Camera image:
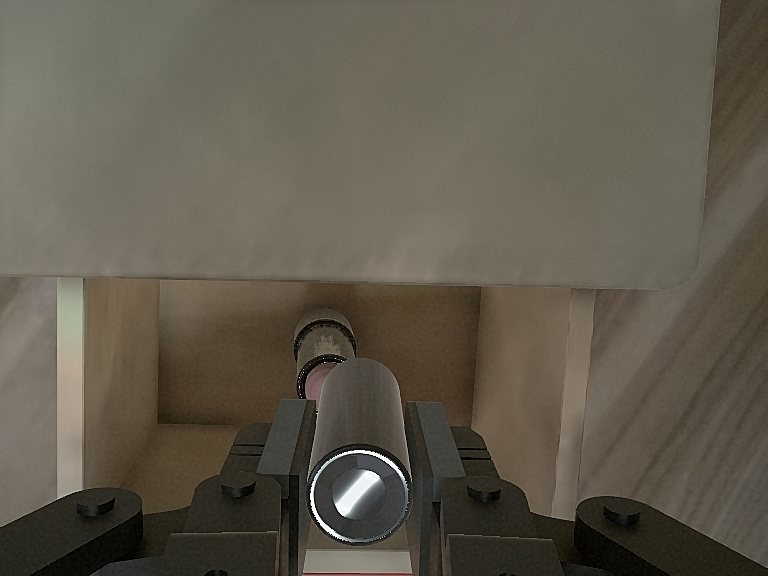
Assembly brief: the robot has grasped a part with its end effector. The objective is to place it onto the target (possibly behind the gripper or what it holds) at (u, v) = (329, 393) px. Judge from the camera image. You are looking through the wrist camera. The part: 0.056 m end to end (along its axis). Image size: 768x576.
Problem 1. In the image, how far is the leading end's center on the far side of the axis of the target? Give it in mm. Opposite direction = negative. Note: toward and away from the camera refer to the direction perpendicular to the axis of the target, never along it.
1.4
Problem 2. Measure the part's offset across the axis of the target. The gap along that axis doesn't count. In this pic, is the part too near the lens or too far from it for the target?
Too far
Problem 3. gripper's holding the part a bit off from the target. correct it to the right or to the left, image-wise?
to the left
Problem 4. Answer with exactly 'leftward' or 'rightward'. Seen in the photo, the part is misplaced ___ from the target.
rightward
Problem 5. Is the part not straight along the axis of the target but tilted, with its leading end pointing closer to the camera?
yes
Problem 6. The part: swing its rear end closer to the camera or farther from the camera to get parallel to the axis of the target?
closer
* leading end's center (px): [360, 395]
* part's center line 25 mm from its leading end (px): [360, 432]
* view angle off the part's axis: 17 deg
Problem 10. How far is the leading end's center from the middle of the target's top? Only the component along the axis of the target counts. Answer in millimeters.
Can't tell exactly when looking along the axis: roughly 0 to 13 mm. A look from the side would help.
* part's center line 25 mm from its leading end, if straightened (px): [367, 427]
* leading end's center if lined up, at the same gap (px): [329, 395]
